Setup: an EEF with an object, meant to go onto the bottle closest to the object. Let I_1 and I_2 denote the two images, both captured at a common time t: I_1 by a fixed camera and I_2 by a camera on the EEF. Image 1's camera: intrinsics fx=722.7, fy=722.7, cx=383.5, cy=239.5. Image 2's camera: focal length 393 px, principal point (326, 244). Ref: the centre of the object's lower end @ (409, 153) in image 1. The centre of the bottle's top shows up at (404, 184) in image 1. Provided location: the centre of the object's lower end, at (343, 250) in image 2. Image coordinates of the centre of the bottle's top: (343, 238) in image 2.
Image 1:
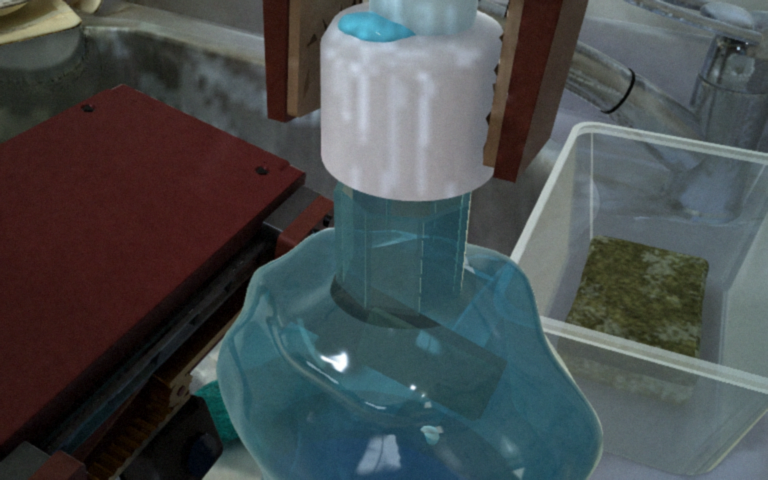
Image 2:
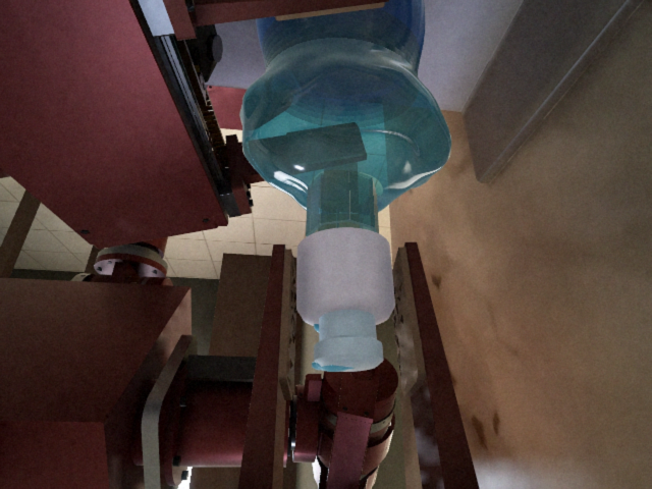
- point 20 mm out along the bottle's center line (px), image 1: (408, 78)
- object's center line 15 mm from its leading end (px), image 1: (414, 73)
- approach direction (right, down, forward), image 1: [-0.01, 0.82, 0.57]
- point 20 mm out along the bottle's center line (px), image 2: (343, 293)
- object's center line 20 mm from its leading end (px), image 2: (345, 308)
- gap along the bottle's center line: 5.4 mm
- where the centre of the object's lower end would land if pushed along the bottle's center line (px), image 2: (343, 236)
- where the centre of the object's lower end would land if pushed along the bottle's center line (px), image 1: (408, 180)

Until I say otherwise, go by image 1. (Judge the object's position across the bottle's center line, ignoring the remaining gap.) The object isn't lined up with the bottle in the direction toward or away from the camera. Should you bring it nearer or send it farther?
Nearer

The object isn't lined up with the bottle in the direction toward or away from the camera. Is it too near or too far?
Too far

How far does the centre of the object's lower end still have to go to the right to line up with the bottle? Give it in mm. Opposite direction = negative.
-0.6

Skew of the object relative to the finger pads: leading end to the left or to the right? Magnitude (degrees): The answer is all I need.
0°

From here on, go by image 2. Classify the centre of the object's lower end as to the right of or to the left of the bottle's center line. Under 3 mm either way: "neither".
neither
